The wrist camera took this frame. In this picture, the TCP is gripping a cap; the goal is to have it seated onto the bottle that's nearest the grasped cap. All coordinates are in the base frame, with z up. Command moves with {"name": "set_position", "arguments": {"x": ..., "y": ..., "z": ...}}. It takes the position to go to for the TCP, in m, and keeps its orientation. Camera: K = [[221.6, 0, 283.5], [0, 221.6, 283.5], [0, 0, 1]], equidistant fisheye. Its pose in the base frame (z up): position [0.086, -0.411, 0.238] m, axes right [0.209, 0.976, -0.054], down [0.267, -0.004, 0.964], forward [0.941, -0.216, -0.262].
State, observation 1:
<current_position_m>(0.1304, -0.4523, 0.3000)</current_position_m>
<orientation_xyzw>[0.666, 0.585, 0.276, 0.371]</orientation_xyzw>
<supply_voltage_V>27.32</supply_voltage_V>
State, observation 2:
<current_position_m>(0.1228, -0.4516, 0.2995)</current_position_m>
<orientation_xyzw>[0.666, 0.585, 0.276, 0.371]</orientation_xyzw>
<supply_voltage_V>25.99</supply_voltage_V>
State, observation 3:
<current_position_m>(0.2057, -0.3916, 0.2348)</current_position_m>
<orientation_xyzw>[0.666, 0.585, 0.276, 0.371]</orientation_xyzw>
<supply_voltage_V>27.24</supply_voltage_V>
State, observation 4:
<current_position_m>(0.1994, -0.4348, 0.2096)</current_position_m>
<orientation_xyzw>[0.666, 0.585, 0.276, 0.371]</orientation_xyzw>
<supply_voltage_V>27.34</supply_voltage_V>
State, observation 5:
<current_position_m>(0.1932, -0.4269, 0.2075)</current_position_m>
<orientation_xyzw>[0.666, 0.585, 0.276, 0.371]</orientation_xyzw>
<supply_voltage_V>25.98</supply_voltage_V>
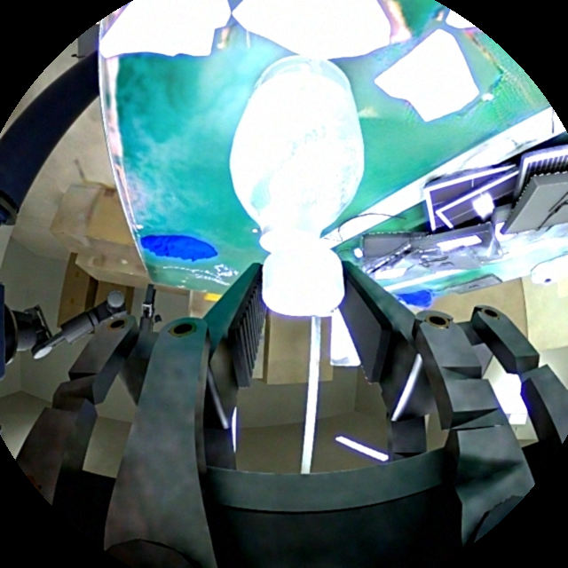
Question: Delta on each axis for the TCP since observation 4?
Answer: (-0.0062, 0.0079, -0.0021)
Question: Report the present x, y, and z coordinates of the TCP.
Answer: (0.1932, -0.4269, 0.2075)
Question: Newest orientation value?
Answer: [0.666, 0.585, 0.276, 0.371]
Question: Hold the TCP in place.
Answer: {"name": "set_position", "arguments": {"x": 0.1932, "y": -0.4269, "z": 0.2075}}
